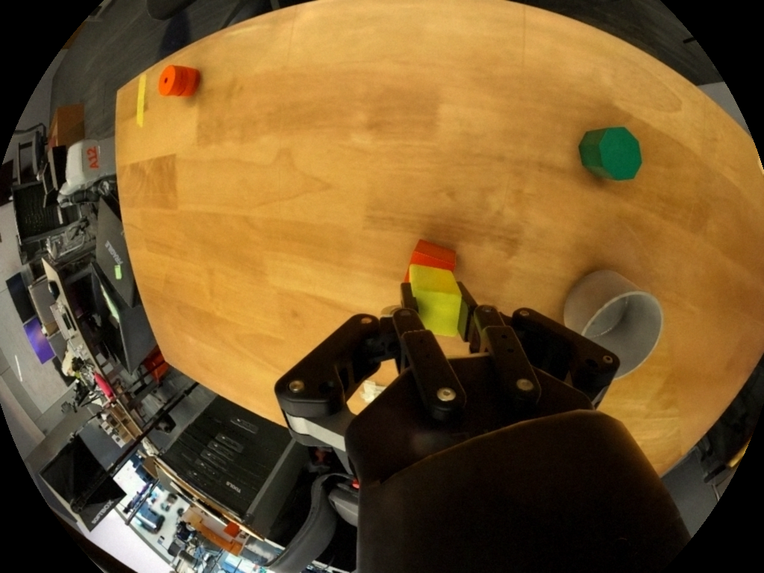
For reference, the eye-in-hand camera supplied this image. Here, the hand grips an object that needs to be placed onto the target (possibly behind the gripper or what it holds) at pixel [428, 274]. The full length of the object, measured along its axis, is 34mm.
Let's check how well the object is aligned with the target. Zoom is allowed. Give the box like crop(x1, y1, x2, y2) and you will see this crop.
crop(400, 220, 500, 320)
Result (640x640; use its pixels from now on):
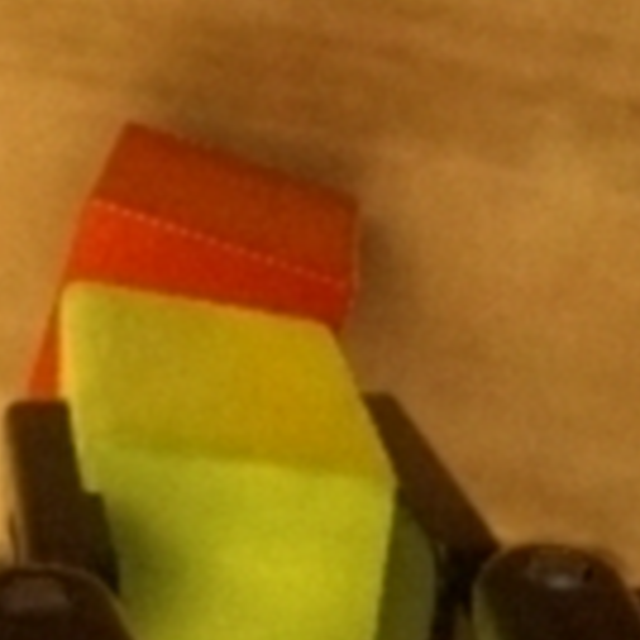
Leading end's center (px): x=192, y=423
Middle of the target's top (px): x=185, y=345
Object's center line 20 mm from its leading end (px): x=219, y=522
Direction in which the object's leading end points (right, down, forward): [0.02, -0.47, 0.88]
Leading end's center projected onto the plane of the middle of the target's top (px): x=213, y=338
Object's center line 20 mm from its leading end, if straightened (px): x=168, y=513
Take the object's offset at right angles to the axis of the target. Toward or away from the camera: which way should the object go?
Away from the camera
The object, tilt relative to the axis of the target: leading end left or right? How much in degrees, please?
14° left
